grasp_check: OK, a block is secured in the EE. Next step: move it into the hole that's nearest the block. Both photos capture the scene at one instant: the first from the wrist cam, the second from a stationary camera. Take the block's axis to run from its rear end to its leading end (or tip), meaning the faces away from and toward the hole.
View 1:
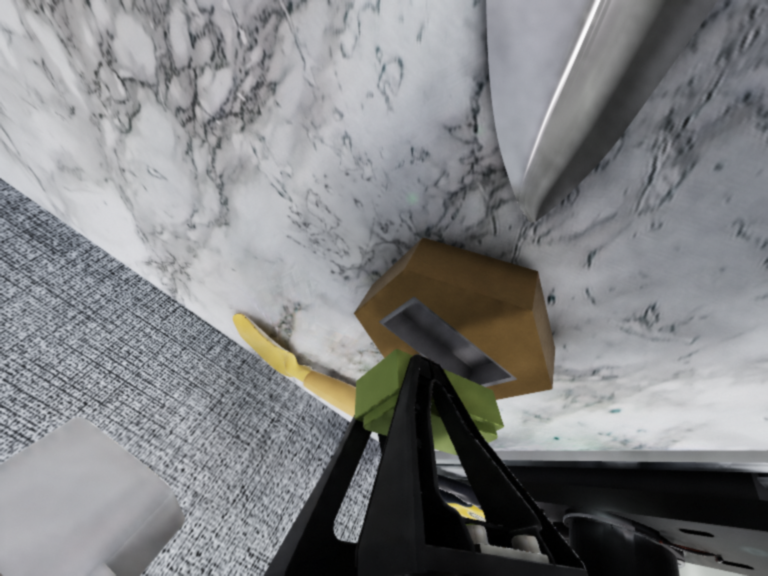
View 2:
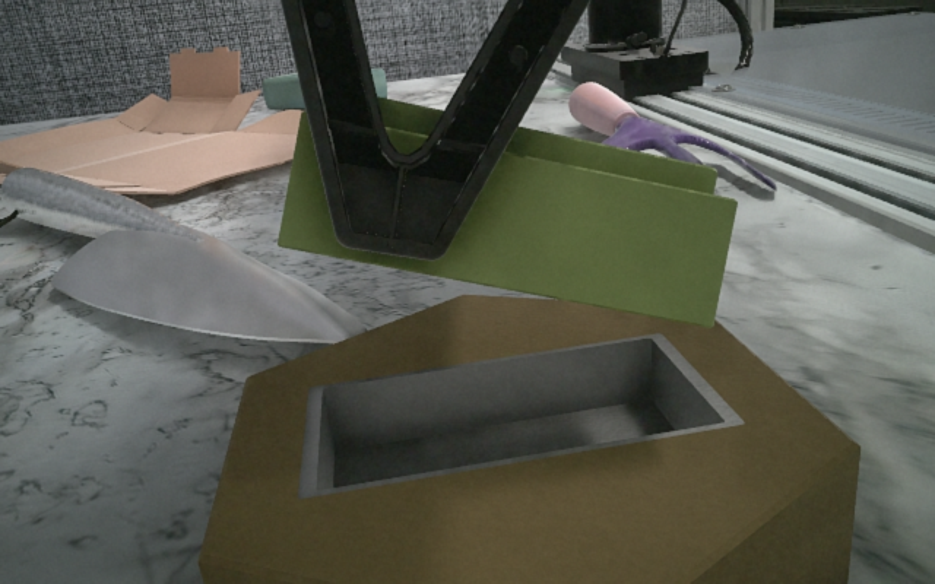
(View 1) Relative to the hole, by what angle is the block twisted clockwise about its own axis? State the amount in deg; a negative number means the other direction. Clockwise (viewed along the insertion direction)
+4
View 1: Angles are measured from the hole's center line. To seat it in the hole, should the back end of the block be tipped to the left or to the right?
left
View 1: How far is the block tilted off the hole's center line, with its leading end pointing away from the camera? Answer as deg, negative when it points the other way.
+6
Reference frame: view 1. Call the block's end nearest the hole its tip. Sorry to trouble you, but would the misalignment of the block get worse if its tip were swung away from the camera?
Yes
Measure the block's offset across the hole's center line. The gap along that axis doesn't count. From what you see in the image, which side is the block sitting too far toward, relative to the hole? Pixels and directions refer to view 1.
The left
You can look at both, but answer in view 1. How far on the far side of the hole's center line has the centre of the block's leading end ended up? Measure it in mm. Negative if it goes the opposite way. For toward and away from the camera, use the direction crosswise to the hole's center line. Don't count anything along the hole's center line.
+1.0
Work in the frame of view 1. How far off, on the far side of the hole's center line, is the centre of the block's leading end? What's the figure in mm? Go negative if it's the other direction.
+1.0
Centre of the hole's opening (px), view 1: [444, 349]
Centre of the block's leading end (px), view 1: [426, 385]
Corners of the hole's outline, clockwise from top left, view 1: [383, 323], [416, 300], [511, 377], [467, 388]
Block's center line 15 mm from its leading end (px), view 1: [430, 415]
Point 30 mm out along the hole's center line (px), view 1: [426, 398]
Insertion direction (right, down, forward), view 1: [0.40, -0.67, 0.63]
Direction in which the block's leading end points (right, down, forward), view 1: [-0.03, -0.68, 0.74]
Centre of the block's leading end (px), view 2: [487, 284]
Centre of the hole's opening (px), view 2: [506, 403]
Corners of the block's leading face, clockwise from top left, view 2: [276, 246], [302, 248], [644, 312], [714, 328]
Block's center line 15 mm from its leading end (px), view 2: [505, 192]
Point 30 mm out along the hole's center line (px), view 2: [490, 240]
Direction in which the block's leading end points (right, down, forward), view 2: [-0.19, 0.98, 0.03]
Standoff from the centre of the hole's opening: 23.3 mm
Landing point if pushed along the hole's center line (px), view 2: [500, 410]
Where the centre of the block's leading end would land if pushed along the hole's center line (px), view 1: [440, 348]
